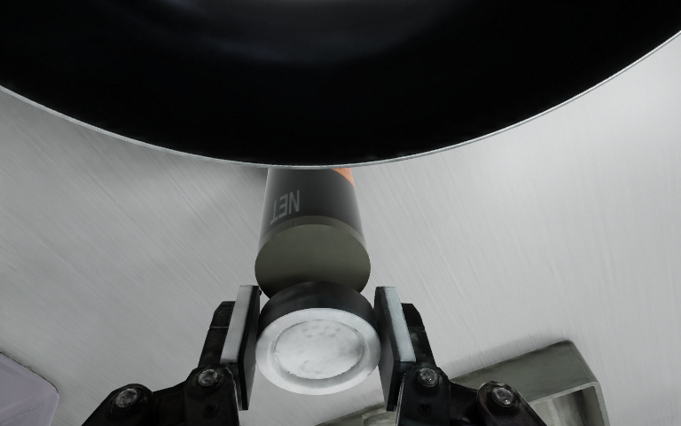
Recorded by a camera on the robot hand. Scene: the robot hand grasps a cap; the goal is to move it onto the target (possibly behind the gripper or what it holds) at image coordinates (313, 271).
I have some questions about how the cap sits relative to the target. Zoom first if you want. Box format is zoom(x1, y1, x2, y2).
zoom(200, 160, 410, 370)
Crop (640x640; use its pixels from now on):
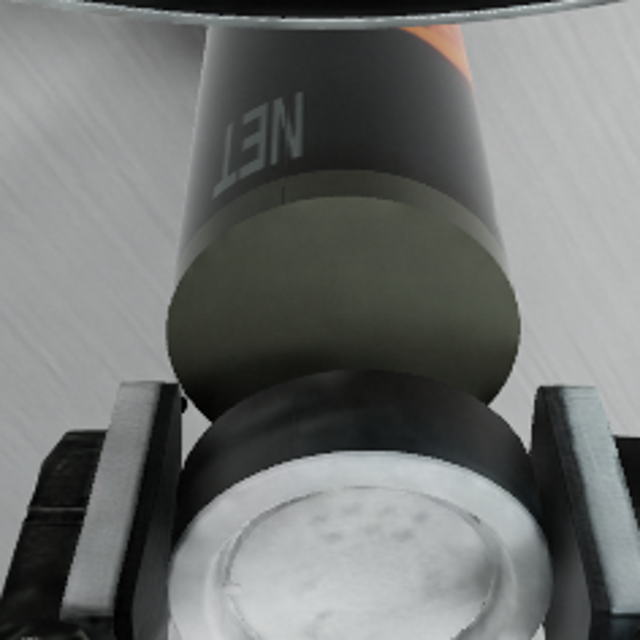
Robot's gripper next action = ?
Shift the cap 1.2 mm to the left and 14.0 mm nearer to the camera. Then guide it straight on.
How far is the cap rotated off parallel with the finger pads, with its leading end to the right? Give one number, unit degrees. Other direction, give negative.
-0.8
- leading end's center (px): (358, 505)
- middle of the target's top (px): (344, 340)
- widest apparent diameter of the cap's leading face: 361 px
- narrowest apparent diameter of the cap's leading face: 252 px
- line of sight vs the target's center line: 40.9 degrees
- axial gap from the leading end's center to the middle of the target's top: 12.1 mm
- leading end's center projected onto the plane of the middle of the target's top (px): (356, 428)
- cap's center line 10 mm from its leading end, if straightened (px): (360, 576)
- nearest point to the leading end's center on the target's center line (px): (345, 415)
